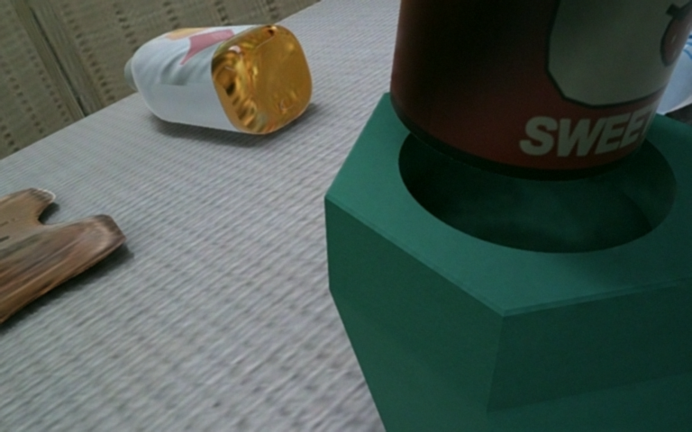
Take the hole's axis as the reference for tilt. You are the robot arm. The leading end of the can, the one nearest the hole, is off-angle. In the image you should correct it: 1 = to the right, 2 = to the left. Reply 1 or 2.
1

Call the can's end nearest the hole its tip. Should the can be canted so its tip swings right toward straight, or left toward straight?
Right

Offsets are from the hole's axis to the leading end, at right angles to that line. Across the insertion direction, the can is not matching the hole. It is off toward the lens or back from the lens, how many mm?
Back from the lens, 10.0 mm.

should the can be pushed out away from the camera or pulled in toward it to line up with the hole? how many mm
pulled in toward the camera, 10.0 mm

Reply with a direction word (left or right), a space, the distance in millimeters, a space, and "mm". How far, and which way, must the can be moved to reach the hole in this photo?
right 5.7 mm
